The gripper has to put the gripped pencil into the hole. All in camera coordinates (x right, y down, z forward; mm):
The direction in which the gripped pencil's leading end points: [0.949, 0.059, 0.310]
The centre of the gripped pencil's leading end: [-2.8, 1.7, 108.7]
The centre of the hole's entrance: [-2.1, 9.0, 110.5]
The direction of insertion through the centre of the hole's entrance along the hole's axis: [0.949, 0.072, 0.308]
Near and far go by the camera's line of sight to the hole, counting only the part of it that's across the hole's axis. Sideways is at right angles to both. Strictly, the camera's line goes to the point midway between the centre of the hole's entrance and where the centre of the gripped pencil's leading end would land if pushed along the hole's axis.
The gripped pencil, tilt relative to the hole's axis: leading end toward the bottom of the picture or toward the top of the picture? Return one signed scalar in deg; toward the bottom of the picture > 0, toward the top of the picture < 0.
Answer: -1
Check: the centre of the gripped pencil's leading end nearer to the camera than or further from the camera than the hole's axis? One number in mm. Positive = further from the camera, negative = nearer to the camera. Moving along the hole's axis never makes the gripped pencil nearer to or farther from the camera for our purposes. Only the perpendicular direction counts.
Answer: -1.7
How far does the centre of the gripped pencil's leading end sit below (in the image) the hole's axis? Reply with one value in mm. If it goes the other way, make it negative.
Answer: -7.1
